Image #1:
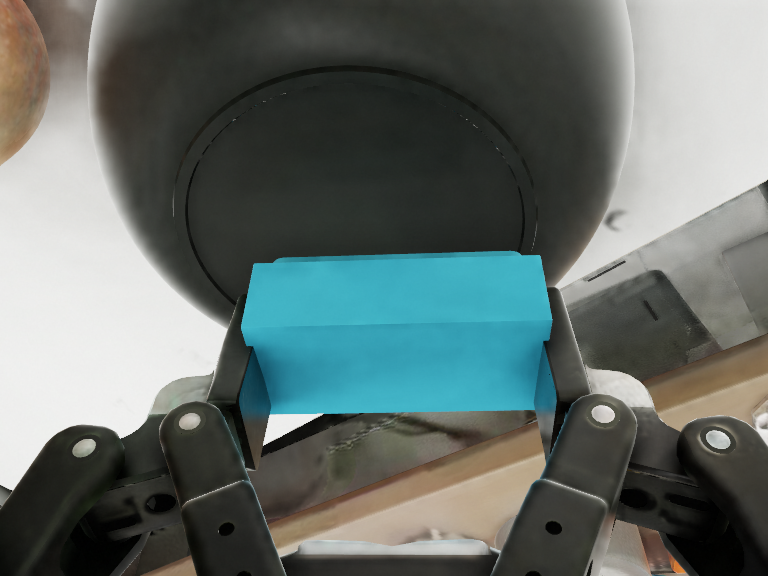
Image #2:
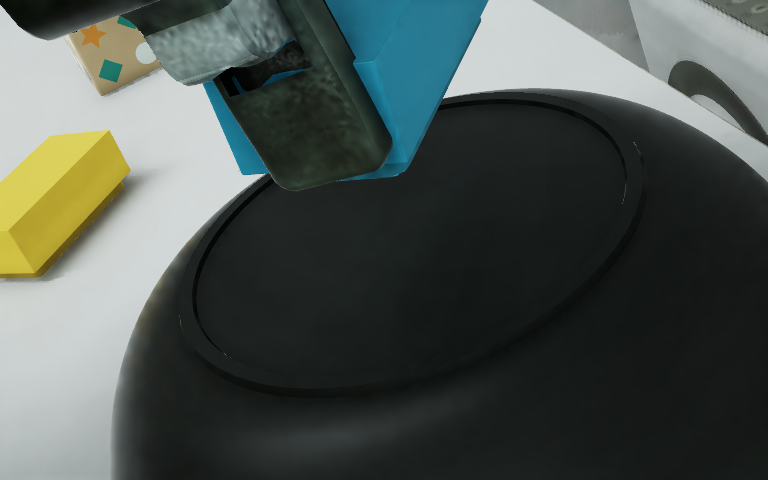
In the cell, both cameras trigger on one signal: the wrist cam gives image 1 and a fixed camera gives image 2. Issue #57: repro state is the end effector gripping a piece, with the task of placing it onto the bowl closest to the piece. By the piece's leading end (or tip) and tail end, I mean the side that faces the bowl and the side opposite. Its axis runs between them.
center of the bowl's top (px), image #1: [355, 234]
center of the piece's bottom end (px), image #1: [398, 292]
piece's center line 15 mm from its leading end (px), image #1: [398, 340]
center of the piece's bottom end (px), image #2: [385, 95]
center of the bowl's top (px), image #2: [402, 222]
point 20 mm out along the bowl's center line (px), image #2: [369, 137]
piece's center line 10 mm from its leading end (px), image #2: [370, 50]
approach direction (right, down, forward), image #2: [0.32, 0.79, 0.52]
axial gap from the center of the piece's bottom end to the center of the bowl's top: 22.5 mm
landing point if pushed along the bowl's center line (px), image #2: [420, 189]
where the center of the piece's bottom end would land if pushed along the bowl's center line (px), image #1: [398, 233]
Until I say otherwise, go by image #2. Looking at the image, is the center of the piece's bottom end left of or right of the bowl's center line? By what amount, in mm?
right, 5.7 mm
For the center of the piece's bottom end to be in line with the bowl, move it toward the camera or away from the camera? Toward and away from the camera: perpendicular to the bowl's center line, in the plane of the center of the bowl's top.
toward
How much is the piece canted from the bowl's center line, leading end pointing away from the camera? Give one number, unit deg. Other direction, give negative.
2
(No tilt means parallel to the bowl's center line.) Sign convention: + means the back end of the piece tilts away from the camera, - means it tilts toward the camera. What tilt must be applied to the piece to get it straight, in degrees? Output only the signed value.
+2
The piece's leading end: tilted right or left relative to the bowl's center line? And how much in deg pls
left, 2 degrees
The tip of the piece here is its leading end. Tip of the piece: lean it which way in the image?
Right
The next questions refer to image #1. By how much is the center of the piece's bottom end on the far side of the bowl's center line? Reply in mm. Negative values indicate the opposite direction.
-0.6
